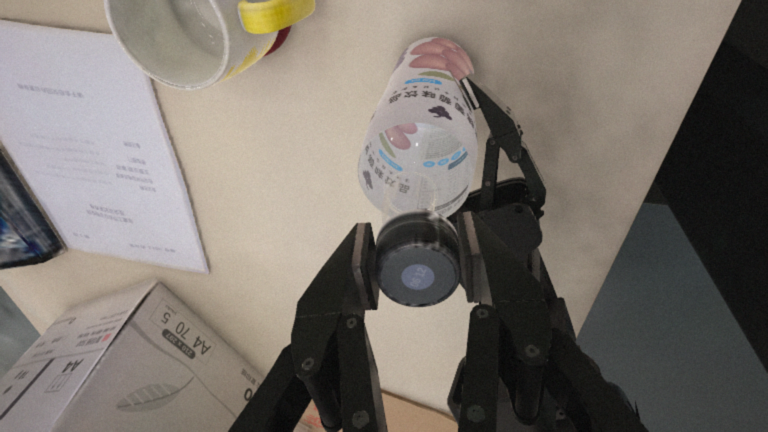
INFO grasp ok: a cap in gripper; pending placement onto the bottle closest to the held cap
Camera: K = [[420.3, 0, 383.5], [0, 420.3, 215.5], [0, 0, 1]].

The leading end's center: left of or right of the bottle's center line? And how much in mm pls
right, 6.3 mm
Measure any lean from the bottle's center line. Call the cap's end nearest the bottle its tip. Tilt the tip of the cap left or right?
Right
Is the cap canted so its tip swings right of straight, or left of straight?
Left
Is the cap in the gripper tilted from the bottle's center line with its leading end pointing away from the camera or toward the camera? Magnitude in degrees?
away, 8°
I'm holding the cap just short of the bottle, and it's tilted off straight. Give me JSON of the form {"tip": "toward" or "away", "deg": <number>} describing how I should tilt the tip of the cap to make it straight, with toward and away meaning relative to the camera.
{"tip": "toward", "deg": 8}
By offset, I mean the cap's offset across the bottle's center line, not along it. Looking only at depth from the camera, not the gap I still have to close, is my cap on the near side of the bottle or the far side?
It's on the near side.
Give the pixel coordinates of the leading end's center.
(417, 243)
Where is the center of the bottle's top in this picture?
(406, 217)
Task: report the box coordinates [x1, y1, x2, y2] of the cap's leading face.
[376, 208, 458, 275]
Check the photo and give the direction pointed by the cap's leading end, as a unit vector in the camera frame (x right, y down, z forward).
[0.05, -0.53, 0.85]
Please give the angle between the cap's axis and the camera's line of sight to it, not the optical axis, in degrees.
35°
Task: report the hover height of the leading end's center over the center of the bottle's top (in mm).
34.9 mm
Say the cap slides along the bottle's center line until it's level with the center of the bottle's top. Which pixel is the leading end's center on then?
(425, 191)
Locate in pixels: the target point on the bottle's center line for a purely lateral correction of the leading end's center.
(396, 270)
